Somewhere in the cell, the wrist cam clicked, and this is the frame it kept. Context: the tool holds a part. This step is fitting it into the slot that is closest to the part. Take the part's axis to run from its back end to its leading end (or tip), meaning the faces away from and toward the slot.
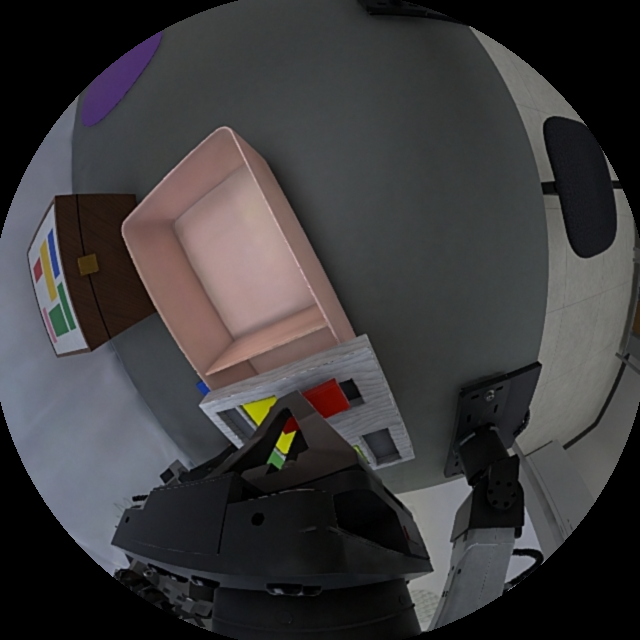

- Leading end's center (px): x=308, y=404
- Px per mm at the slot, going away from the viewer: 1.2
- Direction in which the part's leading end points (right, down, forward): [-0.07, -0.26, 0.96]
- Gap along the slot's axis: 5.2 mm
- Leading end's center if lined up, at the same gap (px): x=323, y=409
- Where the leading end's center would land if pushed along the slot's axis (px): x=309, y=398

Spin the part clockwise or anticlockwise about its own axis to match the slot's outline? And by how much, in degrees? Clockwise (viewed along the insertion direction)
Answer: Clockwise, 1°

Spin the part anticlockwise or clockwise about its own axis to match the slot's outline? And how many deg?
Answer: Clockwise, 1°

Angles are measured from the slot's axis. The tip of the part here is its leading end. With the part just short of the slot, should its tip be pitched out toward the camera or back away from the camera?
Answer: Out toward the camera

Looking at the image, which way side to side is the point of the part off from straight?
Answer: Left

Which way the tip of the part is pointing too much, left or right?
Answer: It points too much to the left.

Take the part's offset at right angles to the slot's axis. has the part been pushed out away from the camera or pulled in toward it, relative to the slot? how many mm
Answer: pulled in toward the camera, 2.1 mm

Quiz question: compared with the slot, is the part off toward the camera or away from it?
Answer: Toward it

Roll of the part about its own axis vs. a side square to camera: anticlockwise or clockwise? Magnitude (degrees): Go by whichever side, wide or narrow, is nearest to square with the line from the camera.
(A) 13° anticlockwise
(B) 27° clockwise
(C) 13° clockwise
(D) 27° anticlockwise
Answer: D
